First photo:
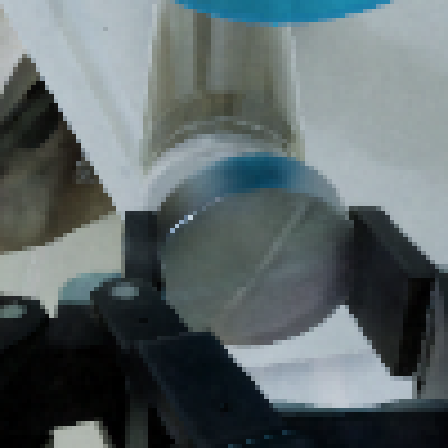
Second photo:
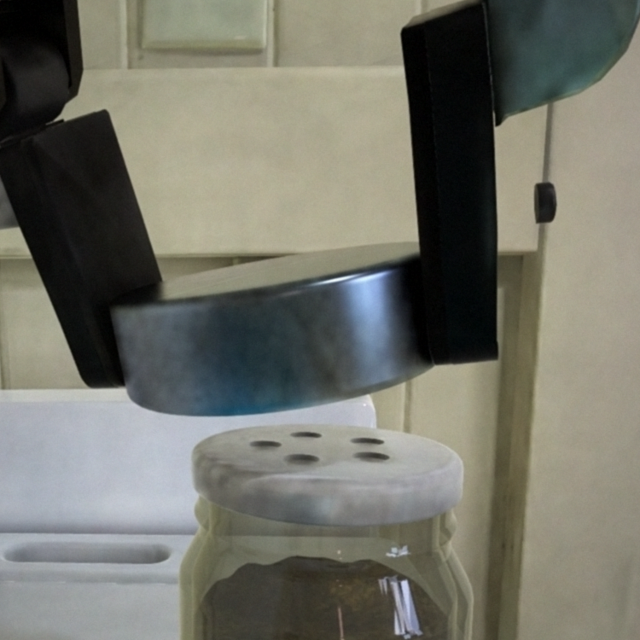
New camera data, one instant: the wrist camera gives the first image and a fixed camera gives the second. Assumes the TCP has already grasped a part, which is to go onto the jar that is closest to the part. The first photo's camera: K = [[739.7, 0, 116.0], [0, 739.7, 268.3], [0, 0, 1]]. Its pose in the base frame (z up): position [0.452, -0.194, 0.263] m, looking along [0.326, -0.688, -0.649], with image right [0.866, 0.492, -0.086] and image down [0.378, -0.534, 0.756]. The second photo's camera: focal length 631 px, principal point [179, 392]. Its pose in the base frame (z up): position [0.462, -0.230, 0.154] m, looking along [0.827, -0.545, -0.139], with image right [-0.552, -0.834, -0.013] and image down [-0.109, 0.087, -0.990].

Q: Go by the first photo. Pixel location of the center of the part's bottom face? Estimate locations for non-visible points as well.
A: [246, 236]
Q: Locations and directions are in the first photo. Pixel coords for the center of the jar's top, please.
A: [221, 209]
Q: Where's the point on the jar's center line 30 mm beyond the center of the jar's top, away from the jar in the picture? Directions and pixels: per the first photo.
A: [222, 307]
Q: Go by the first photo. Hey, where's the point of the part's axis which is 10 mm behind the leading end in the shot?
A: [253, 264]
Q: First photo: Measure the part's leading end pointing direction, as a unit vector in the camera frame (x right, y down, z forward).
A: [-0.02, -0.64, 0.77]
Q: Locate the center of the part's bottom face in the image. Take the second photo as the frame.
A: [280, 367]
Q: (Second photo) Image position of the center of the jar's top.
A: [321, 446]
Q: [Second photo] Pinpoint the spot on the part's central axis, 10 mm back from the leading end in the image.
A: [270, 298]
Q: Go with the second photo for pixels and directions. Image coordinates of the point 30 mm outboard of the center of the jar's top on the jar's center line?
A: [325, 238]
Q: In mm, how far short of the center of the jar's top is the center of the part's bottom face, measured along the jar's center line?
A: 12 mm
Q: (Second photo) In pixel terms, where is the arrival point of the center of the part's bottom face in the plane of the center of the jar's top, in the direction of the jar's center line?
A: [279, 448]
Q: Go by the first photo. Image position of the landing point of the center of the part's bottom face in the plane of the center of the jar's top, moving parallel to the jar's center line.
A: [245, 200]
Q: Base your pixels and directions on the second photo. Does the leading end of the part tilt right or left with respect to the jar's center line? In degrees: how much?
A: right, 8°
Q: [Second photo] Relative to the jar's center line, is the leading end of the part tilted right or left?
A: right
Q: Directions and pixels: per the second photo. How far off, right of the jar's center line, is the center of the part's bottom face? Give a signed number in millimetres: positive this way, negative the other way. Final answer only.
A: -6
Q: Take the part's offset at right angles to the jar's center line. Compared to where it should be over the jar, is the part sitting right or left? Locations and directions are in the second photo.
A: left
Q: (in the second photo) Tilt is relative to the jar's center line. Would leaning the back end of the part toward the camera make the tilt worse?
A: Yes
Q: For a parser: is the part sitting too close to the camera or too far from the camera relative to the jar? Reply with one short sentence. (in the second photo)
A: It is too close to the camera.
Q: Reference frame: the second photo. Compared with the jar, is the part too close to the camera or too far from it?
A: Too close
